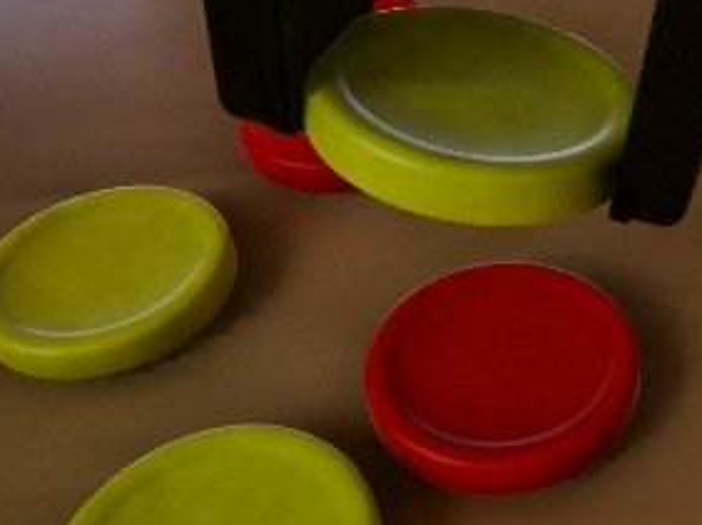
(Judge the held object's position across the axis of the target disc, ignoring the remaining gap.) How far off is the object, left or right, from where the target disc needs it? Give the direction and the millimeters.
0.8 mm left
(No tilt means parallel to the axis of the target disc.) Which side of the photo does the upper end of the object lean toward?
The right.
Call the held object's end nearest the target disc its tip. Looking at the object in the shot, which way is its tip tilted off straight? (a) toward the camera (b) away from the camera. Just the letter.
a
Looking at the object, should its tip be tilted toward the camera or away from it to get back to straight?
away
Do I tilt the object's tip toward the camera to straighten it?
No.
